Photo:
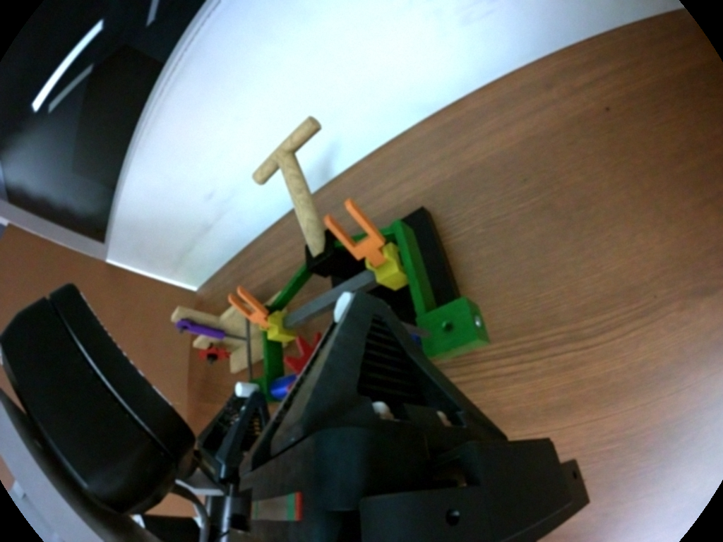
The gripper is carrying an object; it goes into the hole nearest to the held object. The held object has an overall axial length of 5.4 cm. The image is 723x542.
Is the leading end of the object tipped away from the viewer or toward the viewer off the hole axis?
Toward
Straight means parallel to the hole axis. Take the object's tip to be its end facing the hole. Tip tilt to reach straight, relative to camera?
20° away from the camera.
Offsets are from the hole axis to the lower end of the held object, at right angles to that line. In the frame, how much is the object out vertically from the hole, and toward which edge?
7.4 mm, toward the bottom edge
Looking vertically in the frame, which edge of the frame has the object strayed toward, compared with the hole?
The bottom edge
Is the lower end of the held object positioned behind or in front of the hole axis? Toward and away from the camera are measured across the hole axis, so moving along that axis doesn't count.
In front
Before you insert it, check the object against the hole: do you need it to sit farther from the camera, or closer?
Farther
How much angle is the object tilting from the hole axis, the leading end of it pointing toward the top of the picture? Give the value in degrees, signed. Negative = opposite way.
0
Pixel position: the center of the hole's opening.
(448, 326)
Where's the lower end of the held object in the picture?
(430, 335)
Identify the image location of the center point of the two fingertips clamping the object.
(356, 309)
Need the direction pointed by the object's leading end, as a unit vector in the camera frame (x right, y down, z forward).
[0.84, 0.34, 0.42]
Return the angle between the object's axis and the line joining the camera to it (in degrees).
48°
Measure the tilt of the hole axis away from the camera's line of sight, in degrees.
25°
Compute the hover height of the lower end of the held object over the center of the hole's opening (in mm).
22.1 mm
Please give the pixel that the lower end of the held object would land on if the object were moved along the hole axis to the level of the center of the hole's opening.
(446, 339)
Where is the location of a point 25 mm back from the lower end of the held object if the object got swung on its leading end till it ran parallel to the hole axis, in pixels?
(406, 328)
